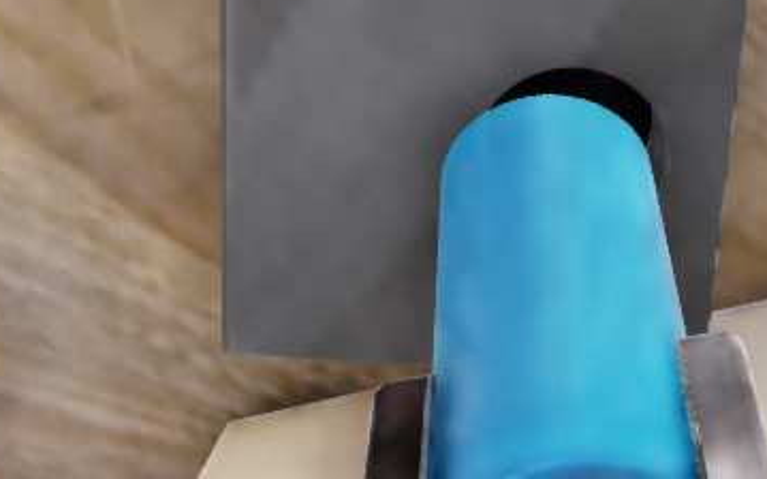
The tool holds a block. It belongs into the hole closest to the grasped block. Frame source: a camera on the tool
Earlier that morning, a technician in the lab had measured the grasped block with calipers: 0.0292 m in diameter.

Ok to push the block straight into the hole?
No. Tilt the block's tail end 20 degrees to the near side, pivoting on its leading end. Shift the block 4 mm right and 2 mm to the far side. Then push it straight in.
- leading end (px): (546, 180)
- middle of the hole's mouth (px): (571, 164)
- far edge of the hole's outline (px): (576, 257)
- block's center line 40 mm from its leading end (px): (564, 402)
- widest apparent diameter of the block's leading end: 209 px
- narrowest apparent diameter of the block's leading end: 165 px
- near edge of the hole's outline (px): (564, 67)
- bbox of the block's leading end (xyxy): [441, 92, 650, 258]
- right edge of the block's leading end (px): (650, 172)
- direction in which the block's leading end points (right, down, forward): [-0.03, -0.58, 0.81]
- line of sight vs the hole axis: 17 degrees
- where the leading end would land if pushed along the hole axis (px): (545, 154)
